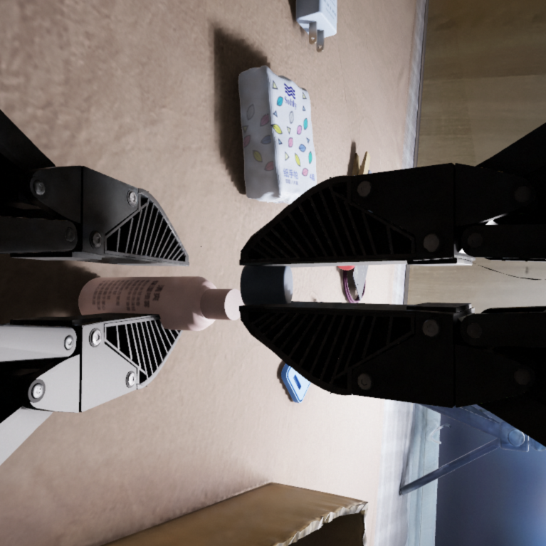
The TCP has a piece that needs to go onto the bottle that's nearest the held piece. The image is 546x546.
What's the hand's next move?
Swing the piece's rear end 17° toward the camera, pivoting on its leading end. Move the piece 0.0069 m down in the image and 0.0045 m away from the camera. Then guide it straight on.
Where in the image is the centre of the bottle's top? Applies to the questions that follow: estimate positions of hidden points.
(234, 304)
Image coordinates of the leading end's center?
(246, 285)
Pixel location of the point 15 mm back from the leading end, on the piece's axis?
(288, 285)
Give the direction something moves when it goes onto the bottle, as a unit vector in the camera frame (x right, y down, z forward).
[-0.91, 0.00, 0.42]
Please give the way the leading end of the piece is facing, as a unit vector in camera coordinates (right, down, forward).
[-0.99, 0.01, 0.13]
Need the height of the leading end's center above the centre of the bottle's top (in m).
0.0084 m
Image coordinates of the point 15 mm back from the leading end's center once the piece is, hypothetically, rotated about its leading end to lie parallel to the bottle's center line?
(283, 285)
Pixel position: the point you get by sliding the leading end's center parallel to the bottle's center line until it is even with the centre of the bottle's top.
(227, 285)
